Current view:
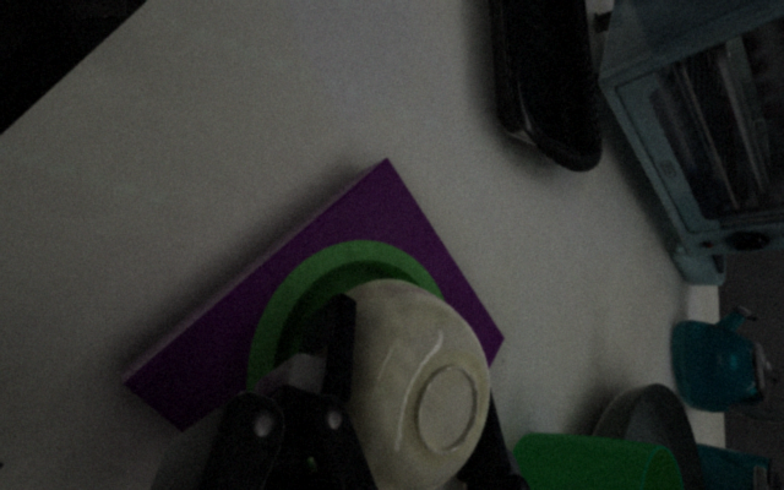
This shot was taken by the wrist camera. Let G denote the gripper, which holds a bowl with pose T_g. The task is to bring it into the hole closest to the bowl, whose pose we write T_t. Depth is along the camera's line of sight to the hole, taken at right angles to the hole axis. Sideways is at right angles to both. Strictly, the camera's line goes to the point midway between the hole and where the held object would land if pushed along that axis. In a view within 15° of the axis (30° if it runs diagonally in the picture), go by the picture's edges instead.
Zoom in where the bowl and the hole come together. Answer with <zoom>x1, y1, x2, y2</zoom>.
<zoom>180, 110, 560, 490</zoom>
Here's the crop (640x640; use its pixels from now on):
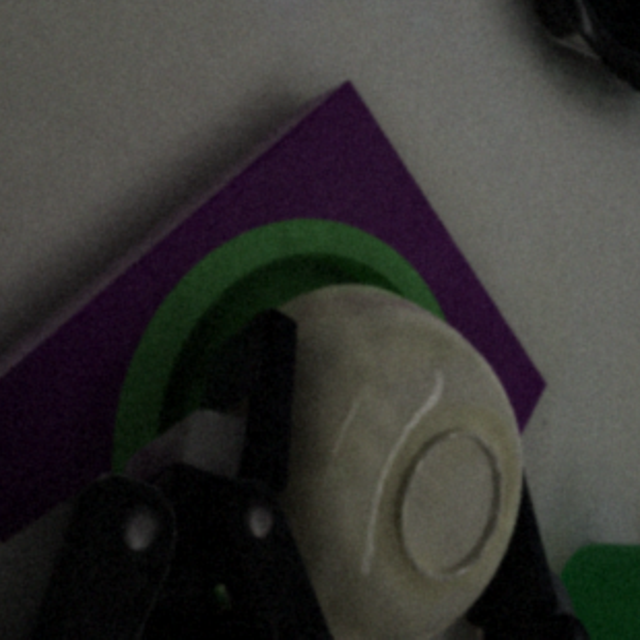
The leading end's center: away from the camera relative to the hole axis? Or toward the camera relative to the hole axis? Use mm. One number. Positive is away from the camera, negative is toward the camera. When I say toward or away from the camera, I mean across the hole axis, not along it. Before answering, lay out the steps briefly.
Leading end at (346, 449), hole at (325, 423)
Gap along the axis ≈ 5.6 mm
Pushed straight in, it lands at (333, 446)
Its miss has a component of 12.8 px away from the camera
Scale that way ≈ 3.15 px/mm
Offset = 12.8 / 3.15 = 4.1 mm
=> 4.1
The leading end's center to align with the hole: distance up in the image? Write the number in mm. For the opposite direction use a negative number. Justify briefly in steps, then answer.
Leading end at (346, 449), hole at (325, 423)
Gap along the axis ≈ 5.6 mm
Pushed straight in, it lands at (333, 446)
Its miss has a component of 20.3 px down in the image
Scale that way ≈ 4.19 px/mm
Offset = 20.3 / 4.19 = 4.8 mm
=> 4.8
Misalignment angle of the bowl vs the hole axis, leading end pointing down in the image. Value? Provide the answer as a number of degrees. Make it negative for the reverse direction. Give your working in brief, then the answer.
Leading end at (346, 449)
30 mm back along its center line: (430, 489)
If it were straight, that would be at (435, 473)
The difference has a component of 16.2 px down in the image
At about 5.21 px/mm, that's 16.2 / 5.21 = 3.1 mm
Its tail end leans asin(3.1 / 30) = 6° that way, so its leading end points up in the image
=> -6
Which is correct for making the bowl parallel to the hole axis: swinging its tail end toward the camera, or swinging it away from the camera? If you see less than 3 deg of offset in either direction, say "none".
none
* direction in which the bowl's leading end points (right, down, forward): [-0.59, 0.03, 0.81]
